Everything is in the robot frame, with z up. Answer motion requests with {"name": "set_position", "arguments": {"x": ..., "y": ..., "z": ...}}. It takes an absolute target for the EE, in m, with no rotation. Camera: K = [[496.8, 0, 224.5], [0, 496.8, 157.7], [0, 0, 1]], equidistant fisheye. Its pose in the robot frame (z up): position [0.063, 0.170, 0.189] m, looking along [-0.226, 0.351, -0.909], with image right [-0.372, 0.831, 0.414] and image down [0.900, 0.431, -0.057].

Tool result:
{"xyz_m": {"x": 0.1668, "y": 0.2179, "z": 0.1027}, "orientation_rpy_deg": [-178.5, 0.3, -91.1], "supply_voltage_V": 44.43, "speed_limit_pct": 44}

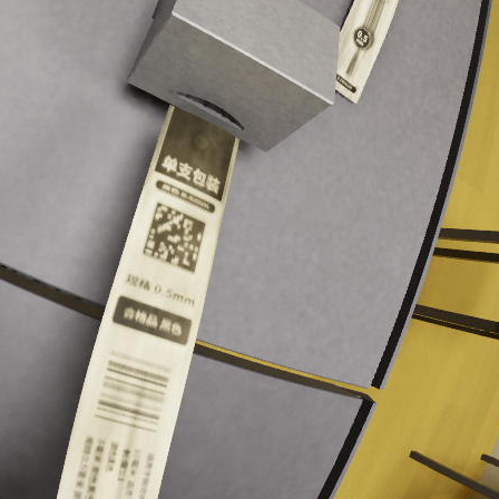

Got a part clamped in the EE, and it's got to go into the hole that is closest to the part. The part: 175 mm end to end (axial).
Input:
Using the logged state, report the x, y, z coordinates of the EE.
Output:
{"x": 0.1668, "y": 0.2179, "z": 0.1027}
